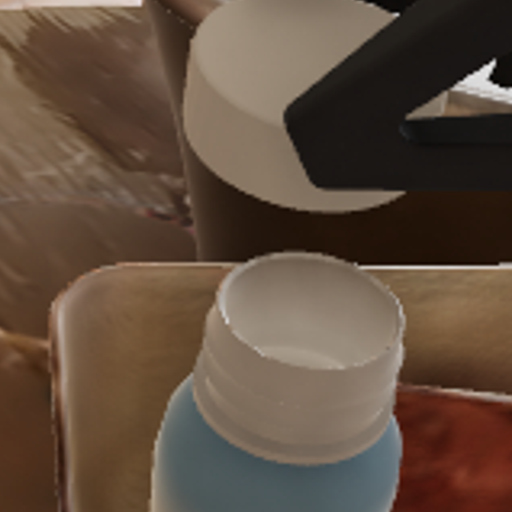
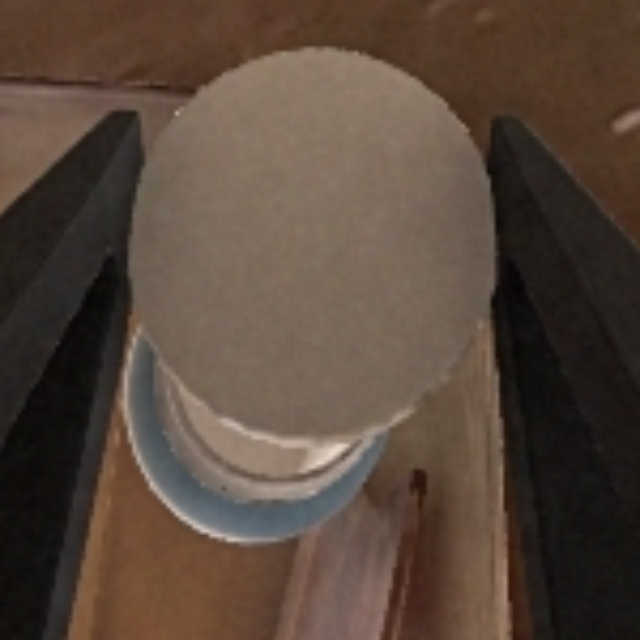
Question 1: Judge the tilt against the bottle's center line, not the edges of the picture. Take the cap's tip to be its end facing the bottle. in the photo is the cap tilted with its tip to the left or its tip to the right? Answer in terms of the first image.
left
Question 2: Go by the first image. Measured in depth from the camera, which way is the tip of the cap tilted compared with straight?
Away from the camera
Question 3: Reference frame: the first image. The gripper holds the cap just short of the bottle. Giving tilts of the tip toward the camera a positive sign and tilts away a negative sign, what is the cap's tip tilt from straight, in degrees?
-7°
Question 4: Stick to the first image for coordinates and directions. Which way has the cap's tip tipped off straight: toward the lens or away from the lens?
Away from the lens, by 7°.
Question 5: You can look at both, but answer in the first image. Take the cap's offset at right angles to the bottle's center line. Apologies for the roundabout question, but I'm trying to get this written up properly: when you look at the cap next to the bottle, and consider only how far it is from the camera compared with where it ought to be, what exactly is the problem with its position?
It's too close to the camera
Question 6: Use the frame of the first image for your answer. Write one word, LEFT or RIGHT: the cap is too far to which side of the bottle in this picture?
LEFT
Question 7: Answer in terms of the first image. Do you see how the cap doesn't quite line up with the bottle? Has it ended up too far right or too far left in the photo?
It's ended up too far left.
